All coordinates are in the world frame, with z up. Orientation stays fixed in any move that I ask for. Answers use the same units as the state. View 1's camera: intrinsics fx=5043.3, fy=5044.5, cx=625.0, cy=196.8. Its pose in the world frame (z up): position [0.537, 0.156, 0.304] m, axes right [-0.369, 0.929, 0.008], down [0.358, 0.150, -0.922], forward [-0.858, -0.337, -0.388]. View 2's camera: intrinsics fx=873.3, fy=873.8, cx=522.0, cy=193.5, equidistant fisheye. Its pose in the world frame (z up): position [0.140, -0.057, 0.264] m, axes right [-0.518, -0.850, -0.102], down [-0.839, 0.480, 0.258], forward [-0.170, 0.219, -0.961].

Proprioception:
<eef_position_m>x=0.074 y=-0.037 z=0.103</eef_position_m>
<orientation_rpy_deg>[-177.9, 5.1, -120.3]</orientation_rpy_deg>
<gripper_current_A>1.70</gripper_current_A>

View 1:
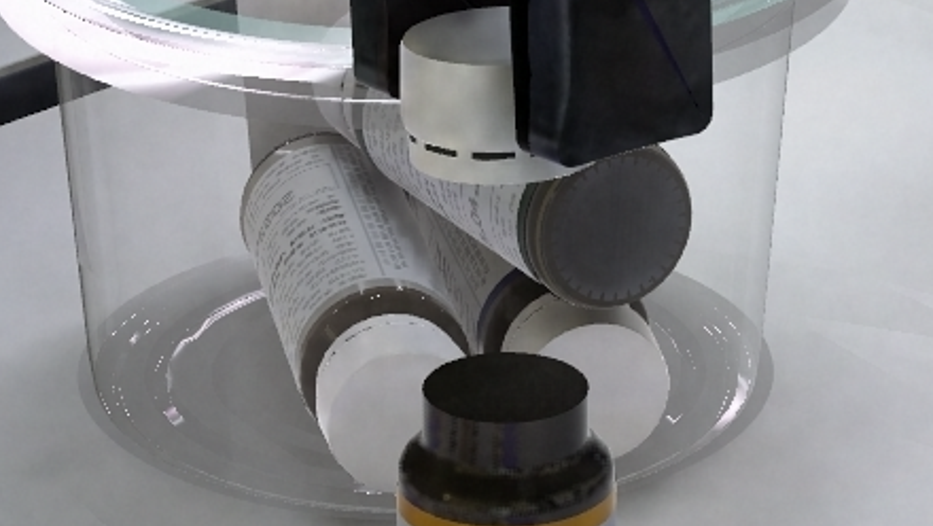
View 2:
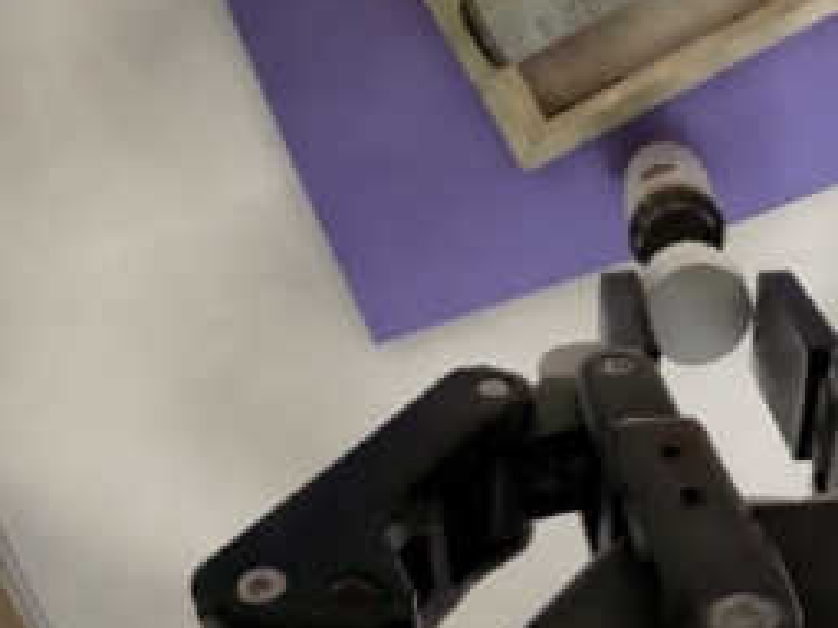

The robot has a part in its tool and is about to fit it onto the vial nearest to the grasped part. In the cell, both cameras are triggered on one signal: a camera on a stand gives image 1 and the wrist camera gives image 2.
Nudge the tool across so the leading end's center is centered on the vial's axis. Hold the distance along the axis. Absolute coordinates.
x=0.074 y=-0.037 z=0.103

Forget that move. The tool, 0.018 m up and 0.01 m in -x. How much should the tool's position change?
x=-0.010 y=0.000 z=0.018
